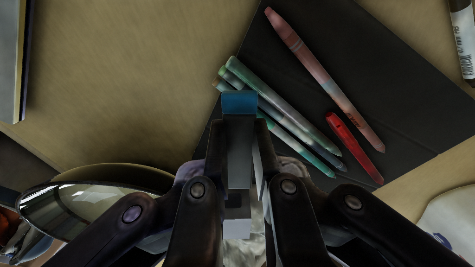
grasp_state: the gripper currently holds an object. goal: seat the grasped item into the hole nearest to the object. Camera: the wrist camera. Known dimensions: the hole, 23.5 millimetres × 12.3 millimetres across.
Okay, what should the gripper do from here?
Tilt the object's rear end 4° toward the camera, pivoting on its leading end. Move the object 10 mm left. Then push it straight in.
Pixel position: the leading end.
(239, 185)
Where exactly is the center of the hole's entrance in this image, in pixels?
(227, 200)
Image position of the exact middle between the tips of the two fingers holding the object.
(239, 130)
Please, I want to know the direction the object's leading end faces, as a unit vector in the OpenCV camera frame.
[0.00, 0.83, 0.56]
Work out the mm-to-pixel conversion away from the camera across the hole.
1.2
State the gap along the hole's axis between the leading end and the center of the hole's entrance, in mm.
18 mm
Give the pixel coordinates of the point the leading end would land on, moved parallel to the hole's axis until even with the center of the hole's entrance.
(239, 198)
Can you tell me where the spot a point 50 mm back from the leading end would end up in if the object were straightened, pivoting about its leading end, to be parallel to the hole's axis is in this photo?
(239, 132)
